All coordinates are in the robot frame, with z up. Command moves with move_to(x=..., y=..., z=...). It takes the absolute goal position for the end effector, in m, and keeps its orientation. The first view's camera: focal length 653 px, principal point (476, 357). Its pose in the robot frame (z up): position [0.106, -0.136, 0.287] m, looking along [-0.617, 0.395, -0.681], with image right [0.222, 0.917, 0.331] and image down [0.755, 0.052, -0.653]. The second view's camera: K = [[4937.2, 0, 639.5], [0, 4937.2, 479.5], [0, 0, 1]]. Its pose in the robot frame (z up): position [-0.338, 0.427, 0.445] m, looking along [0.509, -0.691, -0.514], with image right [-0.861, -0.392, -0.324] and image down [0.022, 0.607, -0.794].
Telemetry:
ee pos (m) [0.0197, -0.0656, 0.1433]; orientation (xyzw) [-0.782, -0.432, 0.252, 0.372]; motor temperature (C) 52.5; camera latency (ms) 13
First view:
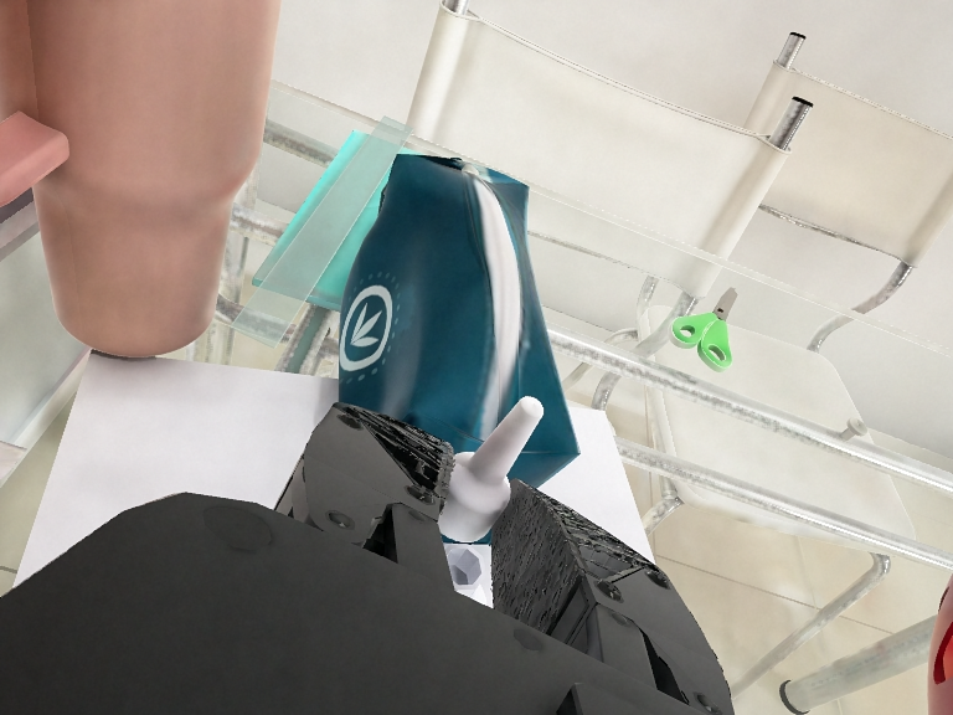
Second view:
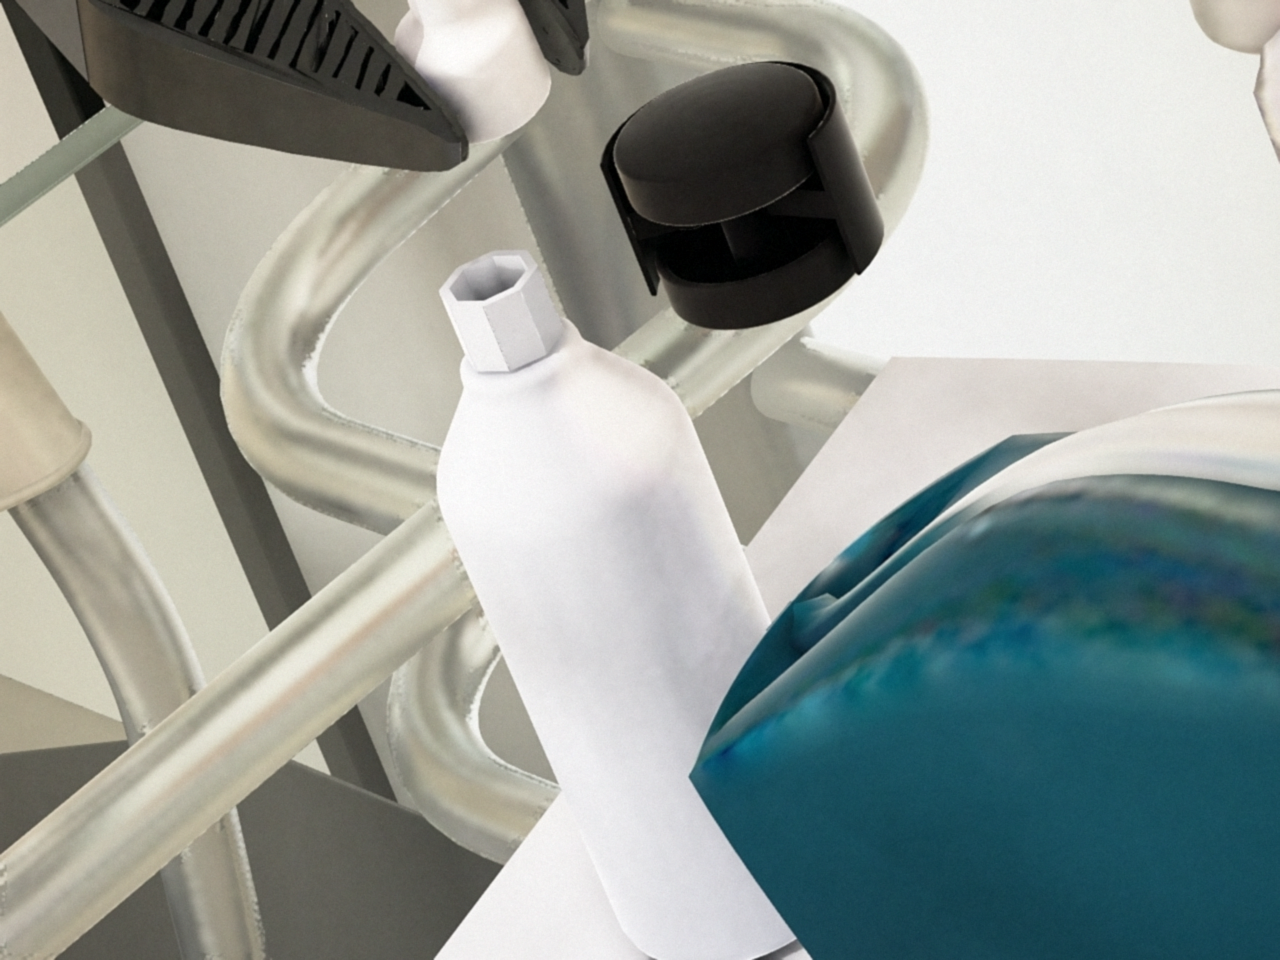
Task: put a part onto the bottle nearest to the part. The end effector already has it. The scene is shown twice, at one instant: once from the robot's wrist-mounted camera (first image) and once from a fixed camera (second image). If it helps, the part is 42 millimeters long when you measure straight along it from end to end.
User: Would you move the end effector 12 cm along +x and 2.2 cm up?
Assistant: move_to(x=0.1397, y=-0.0656, z=0.1653)

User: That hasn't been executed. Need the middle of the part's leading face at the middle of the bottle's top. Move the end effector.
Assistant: move_to(x=0.0246, y=-0.0567, z=0.1197)
